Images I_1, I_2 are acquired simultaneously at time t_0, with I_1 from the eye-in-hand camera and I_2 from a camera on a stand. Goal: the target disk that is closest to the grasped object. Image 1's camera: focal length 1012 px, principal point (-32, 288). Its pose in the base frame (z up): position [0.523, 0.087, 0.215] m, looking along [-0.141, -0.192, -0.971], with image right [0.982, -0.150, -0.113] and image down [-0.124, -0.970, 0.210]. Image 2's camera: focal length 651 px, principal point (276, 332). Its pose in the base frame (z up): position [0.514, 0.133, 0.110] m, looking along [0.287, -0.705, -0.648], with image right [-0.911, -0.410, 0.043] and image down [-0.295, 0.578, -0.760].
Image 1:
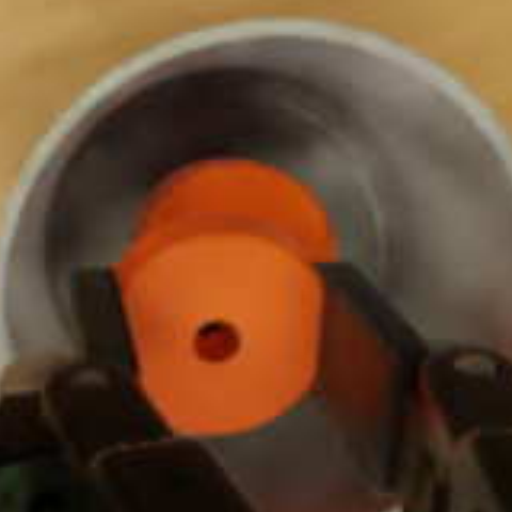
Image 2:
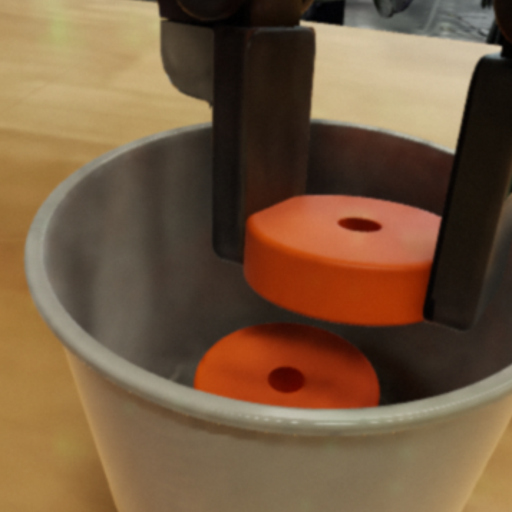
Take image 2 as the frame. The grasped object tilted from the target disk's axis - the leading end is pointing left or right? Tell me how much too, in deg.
0 degrees
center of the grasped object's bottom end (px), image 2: (349, 280)

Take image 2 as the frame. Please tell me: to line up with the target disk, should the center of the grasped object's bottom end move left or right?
left

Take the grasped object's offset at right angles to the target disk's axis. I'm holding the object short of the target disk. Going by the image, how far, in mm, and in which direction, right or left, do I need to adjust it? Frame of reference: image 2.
10 mm, left
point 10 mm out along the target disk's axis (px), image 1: (244, 269)
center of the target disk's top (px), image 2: (287, 379)

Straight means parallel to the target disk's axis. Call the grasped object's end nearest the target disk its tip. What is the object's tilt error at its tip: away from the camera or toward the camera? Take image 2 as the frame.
The tip is off by 13° toward the camera.

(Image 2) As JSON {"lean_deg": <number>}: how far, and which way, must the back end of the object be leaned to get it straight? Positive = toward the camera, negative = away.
{"lean_deg": 13}
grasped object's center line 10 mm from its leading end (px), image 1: (219, 340)
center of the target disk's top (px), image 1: (236, 259)
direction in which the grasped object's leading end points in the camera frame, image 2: [-0.07, 0.89, 0.46]
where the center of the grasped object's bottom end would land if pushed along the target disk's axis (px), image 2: (335, 382)
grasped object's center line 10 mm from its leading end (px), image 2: (357, 224)
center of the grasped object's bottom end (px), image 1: (206, 313)
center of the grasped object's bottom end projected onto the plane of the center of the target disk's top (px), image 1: (191, 282)

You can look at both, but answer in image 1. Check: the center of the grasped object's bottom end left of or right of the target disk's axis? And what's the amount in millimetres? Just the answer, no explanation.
left, 8 mm

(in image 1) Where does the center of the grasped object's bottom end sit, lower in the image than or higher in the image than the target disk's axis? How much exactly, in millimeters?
lower, 5 mm

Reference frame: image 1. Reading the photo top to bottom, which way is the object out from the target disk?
Toward the bottom

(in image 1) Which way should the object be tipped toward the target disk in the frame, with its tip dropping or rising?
dropping

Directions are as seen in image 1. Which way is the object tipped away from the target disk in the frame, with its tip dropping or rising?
rising
